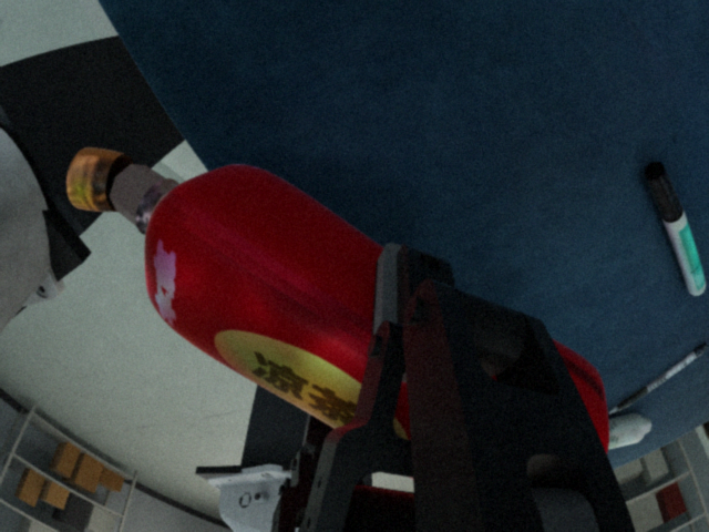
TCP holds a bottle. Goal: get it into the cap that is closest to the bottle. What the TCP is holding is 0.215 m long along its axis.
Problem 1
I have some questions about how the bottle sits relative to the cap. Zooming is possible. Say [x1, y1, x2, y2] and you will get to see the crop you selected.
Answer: [60, 60, 320, 320]
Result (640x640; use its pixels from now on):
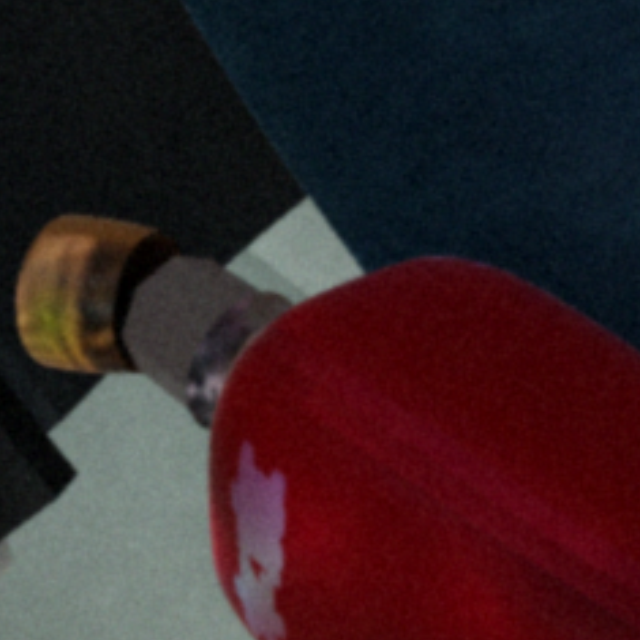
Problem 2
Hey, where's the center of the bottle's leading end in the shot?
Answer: [173, 313]
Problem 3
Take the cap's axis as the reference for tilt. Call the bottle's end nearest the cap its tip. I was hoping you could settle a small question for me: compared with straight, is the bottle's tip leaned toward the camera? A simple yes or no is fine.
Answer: No
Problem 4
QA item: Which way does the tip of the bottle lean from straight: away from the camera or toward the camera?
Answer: The tip leans 17° away from the camera.
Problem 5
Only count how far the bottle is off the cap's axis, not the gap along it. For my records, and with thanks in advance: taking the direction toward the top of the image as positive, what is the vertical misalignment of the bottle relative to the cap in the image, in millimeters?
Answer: -1 mm
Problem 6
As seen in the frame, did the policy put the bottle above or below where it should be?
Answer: Below
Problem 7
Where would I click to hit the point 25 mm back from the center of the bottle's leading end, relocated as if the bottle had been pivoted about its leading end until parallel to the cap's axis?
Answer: [286, 330]
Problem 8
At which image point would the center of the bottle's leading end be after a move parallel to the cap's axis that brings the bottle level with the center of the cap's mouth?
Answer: [147, 309]
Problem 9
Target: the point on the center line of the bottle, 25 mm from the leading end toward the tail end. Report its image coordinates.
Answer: [253, 371]
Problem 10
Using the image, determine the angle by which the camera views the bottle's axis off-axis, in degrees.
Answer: 46
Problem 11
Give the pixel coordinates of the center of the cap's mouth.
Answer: [150, 302]
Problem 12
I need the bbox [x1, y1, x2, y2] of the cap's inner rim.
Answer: [113, 235, 183, 370]
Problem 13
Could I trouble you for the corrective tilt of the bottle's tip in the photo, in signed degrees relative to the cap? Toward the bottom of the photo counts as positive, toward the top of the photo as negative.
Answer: +18°
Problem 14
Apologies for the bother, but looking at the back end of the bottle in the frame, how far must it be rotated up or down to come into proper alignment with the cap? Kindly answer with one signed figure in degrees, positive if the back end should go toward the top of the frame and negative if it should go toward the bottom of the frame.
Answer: +18°
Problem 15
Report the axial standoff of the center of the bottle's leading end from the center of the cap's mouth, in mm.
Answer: 6
